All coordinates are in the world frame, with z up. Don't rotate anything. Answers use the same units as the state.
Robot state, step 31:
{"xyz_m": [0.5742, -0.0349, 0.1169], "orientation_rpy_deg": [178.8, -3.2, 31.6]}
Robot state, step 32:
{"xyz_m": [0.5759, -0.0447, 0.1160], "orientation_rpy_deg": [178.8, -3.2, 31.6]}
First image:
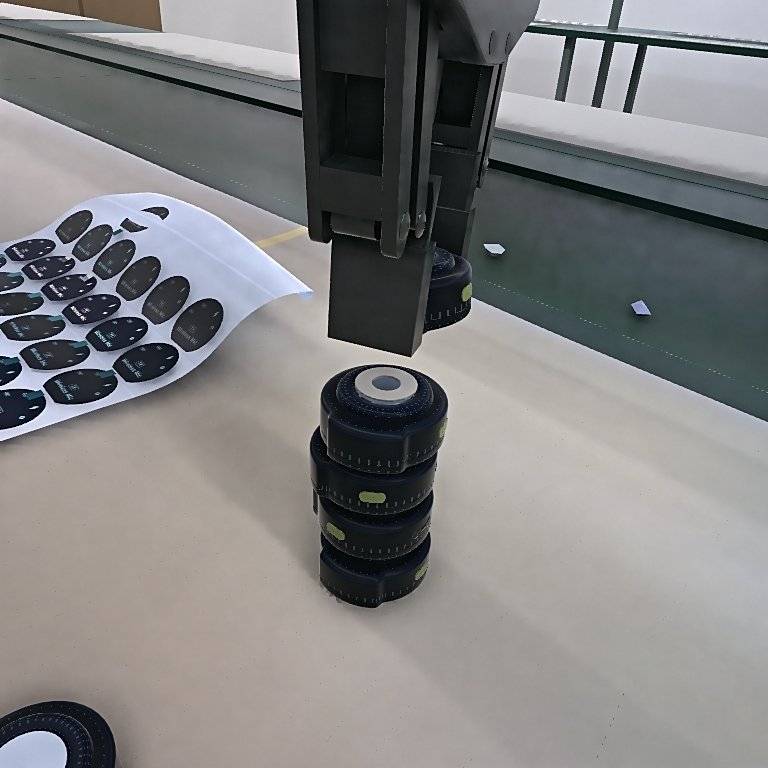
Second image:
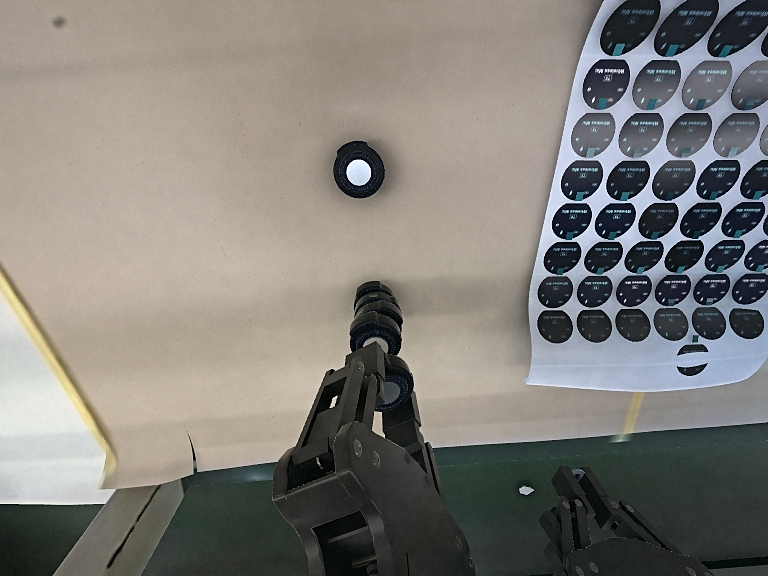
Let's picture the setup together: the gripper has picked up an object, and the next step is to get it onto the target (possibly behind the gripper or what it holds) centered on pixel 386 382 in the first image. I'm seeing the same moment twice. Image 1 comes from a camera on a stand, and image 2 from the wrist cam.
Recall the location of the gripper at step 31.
[0.5742, -0.0349, 0.1169]
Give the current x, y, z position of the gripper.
[0.5759, -0.0447, 0.1160]
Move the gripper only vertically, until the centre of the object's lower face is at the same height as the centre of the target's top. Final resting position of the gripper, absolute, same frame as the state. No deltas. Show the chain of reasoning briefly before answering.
Now at [0.5759, -0.0447, 0.1160]
Move by [0.0000, 0.0000, -0.0148]
x: 0.5759 + 0.0000 = 0.5759
y: -0.0447 + 0.0000 = -0.0447
z: 0.1160 - 0.0148 = 0.1012
=> [0.5759, -0.0447, 0.1012]
